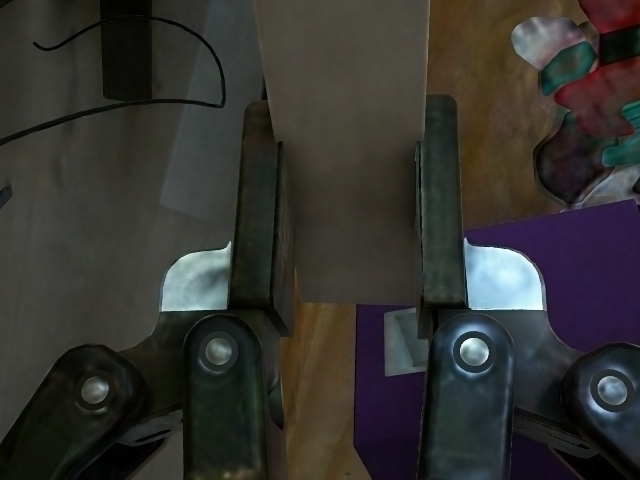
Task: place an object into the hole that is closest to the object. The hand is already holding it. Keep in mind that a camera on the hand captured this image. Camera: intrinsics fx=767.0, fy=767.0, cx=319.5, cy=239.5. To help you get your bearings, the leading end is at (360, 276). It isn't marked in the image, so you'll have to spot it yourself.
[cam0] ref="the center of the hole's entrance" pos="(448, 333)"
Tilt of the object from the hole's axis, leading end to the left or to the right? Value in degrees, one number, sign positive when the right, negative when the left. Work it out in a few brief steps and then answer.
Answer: Leading end at (360, 276)
50 mm back along its center line: (350, 99)
If it were straight, that would be at (279, 89)
The difference has a component of 62.7 px to the right
At about 5.89 px/mm, that's 62.7 / 5.89 = 10.6 mm
Its back end leans asin(10.6 / 50) = 12° that way, so its leading end points to the left
Answer: -12

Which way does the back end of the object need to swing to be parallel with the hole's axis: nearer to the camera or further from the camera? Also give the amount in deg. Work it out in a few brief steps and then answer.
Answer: If it were straight, the object would be seen about 45° from end-on
It's seen about 36° from end-on
Its back end leans 45 - 36 = 9° nearer to the camera, so its leading end points further from the camera
Answer: further, 9°

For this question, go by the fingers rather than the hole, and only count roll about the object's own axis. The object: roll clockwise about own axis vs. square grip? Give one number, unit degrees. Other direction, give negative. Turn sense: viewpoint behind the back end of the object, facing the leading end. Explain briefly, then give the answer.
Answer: Across its leading end, its midline runs from (303, 275) to (417, 278)
Square in the fingers, that would run from (303, 276) to (417, 276)
So it's rolled about 2° clockwise
Answer: 2

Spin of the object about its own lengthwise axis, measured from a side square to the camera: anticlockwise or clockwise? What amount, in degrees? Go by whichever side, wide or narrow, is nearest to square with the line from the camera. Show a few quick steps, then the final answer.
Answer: Across its leading end, its midline runs from (303, 275) to (417, 278)
Square to the camera, that would run from (303, 279) to (416, 273)
So it's rolled about 5° clockwise
Answer: clockwise, 5°

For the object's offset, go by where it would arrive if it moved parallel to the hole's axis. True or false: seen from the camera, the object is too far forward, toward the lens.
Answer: False

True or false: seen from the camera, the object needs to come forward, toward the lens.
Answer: True

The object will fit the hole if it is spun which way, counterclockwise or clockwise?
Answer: counterclockwise

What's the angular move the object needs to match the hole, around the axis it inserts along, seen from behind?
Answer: 3 degrees counterclockwise
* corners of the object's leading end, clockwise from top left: (307, 249), (417, 251), (416, 306), (300, 303)
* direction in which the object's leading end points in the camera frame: [0.07, 0.63, 0.77]
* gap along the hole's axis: 21.4 mm
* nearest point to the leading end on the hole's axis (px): (428, 272)
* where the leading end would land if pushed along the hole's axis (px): (385, 335)
